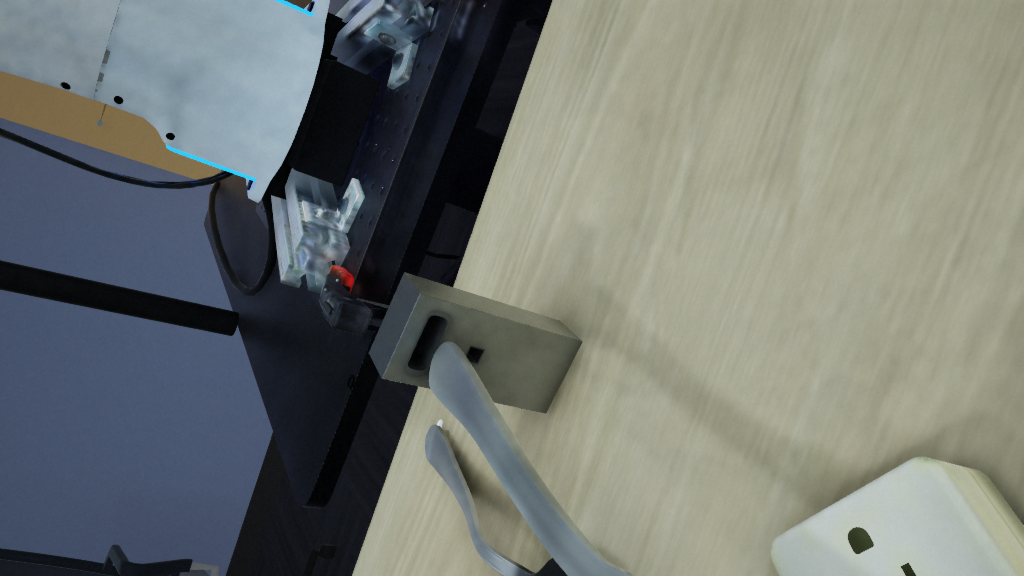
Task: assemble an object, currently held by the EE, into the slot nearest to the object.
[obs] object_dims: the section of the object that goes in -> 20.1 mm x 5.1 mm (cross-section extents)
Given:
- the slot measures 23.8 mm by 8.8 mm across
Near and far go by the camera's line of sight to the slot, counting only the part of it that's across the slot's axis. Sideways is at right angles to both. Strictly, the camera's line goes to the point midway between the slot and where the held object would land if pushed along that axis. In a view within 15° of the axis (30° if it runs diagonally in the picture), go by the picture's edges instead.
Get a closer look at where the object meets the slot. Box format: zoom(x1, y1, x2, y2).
zoom(360, 250, 560, 450)
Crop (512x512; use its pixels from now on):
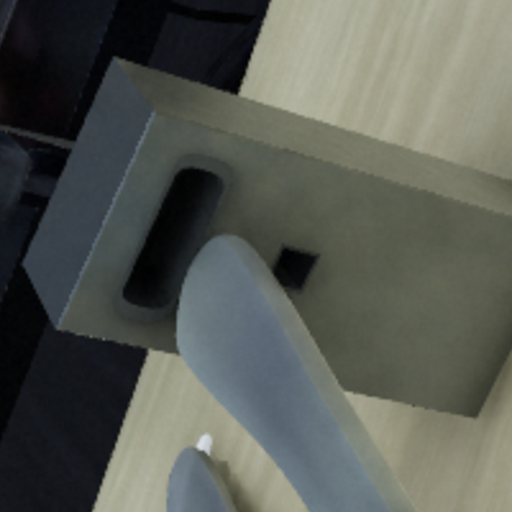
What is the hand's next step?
Roll the object 2.2° clockwise, as seen from its back end. Move the object 5 mm to the near side. Then guide it straight in.
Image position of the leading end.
(196, 272)
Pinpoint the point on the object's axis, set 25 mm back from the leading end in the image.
(254, 355)
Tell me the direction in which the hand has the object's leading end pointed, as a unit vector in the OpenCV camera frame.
[-0.41, -0.38, 0.83]
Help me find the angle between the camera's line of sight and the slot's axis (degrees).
33.4
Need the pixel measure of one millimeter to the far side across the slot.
5.5
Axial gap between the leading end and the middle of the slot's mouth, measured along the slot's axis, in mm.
3 mm
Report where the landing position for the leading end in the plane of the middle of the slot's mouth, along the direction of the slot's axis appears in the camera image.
(189, 262)
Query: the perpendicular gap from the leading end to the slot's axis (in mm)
5
